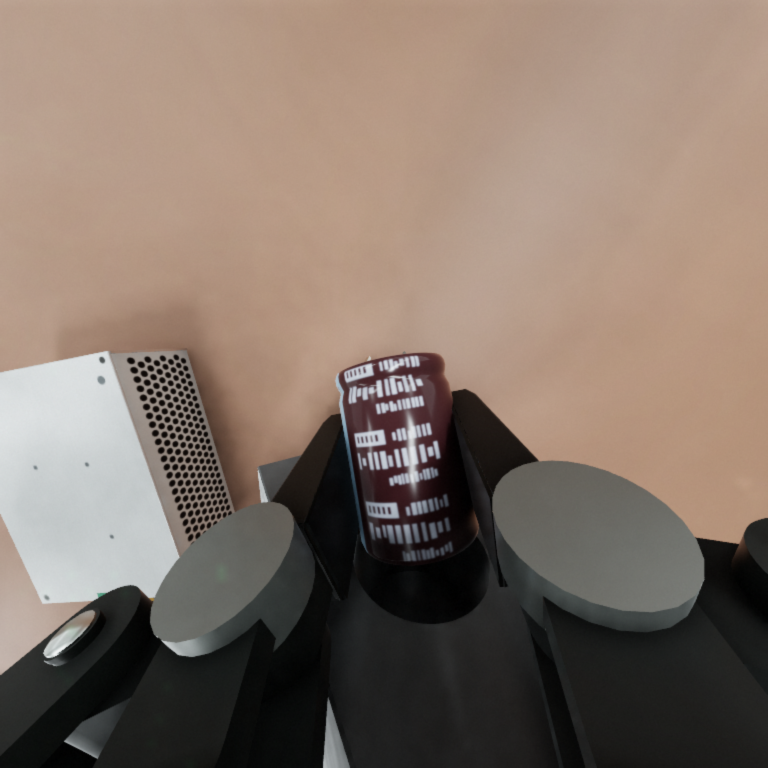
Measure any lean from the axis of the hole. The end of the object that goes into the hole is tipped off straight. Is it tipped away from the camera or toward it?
toward

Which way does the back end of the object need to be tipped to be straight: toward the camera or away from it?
The back end needs to be tipped toward the camera.

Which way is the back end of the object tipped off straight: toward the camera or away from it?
The back end is tipped away from the camera.

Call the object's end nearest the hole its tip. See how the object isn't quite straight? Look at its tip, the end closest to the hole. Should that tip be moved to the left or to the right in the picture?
Left

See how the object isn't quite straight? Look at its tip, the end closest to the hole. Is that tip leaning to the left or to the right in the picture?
Right
